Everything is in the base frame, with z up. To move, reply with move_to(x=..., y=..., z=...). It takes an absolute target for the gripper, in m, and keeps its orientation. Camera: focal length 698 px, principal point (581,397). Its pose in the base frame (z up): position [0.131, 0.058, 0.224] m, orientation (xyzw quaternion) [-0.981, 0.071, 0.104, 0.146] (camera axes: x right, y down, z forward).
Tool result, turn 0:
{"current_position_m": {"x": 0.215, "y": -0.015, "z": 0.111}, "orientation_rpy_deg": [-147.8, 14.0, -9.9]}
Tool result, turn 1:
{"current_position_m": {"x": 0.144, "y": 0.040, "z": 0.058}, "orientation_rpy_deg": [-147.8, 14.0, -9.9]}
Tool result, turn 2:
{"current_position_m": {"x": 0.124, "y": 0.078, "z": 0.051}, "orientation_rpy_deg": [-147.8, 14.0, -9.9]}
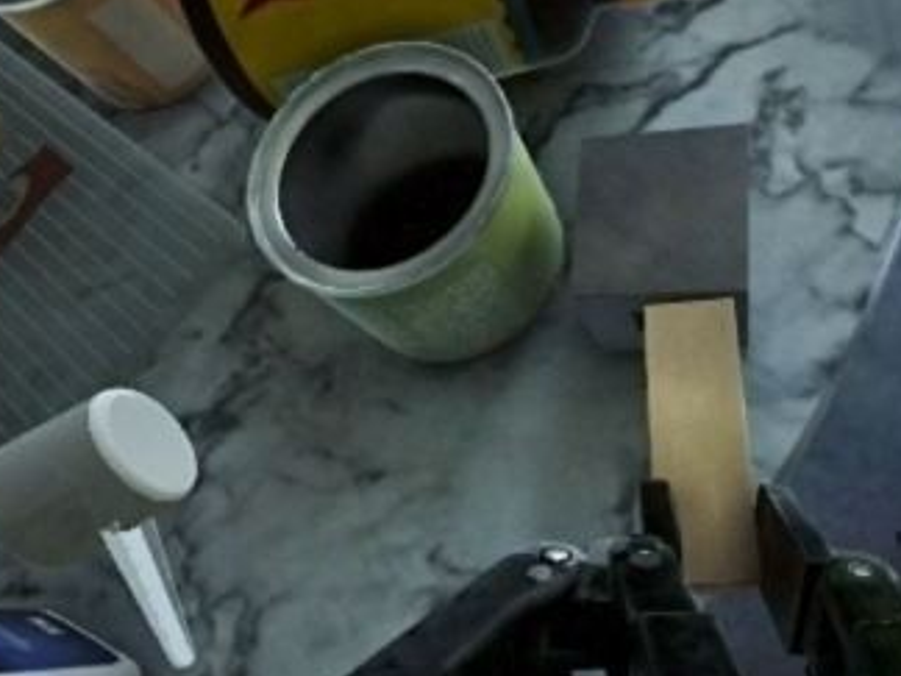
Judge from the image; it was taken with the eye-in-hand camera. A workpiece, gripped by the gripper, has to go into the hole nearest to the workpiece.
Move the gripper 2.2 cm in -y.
move_to(x=0.124, y=0.056, z=0.051)

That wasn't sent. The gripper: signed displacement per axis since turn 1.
{"x": -0.020, "y": 0.038, "z": -0.007}

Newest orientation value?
[-147.8, 14.0, -9.9]

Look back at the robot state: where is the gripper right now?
{"x": 0.124, "y": 0.078, "z": 0.051}
